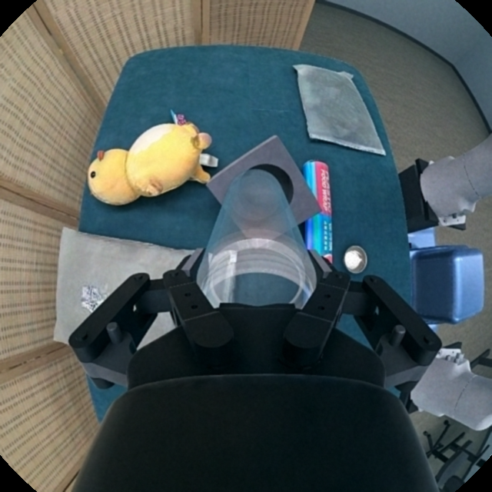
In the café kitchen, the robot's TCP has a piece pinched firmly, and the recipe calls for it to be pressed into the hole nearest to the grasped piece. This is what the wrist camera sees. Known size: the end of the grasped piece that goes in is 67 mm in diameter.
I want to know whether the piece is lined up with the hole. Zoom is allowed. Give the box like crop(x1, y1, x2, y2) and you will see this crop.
crop(150, 110, 400, 360)
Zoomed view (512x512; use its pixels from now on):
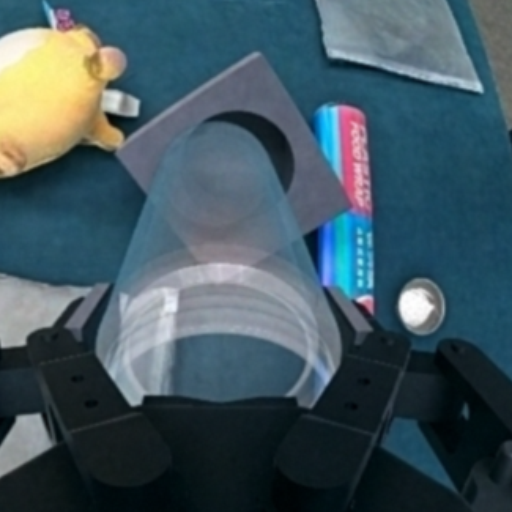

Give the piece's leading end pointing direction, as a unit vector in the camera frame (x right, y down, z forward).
[0.03, -0.51, 0.86]

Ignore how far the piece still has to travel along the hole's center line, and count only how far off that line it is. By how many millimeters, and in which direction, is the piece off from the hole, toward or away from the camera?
2.5 mm away from the camera

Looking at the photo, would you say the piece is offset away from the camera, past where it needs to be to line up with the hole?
Yes

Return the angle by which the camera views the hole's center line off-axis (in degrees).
16 deg

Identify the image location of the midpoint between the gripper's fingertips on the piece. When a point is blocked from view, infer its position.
[217, 310]

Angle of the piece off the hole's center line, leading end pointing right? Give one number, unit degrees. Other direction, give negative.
-1

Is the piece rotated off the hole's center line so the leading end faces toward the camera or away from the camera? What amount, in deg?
toward, 1 deg

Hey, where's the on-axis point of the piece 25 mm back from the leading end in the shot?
[216, 187]

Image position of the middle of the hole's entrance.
[237, 167]

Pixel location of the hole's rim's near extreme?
[233, 110]

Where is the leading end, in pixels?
[215, 174]

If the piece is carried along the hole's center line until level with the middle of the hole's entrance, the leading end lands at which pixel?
[215, 172]

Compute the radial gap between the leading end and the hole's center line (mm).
13.4 mm
